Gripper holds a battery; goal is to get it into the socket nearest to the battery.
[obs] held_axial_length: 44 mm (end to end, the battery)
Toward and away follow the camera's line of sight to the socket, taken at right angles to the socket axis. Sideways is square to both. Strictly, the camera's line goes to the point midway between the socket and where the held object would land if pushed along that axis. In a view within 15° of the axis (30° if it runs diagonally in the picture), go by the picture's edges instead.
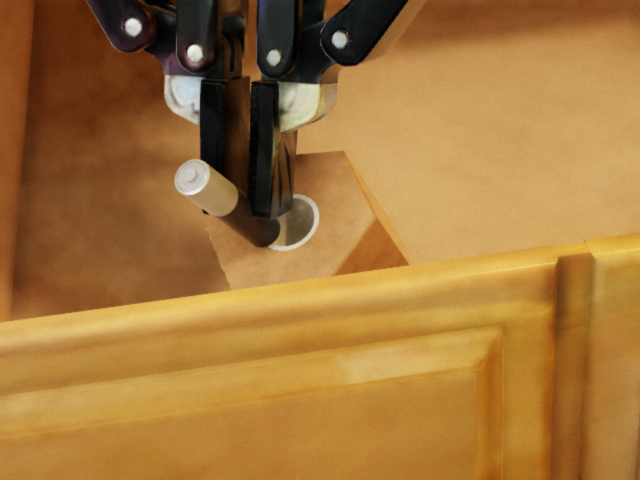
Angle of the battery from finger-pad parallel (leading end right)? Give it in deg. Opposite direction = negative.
10
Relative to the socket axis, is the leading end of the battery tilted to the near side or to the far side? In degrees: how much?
far side, 6°
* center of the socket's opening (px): [288, 222]
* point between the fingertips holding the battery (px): [248, 210]
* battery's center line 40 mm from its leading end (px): [196, 179]
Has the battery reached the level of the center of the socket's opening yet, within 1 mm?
yes
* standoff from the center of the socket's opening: 1 mm
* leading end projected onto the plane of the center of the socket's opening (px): [265, 232]
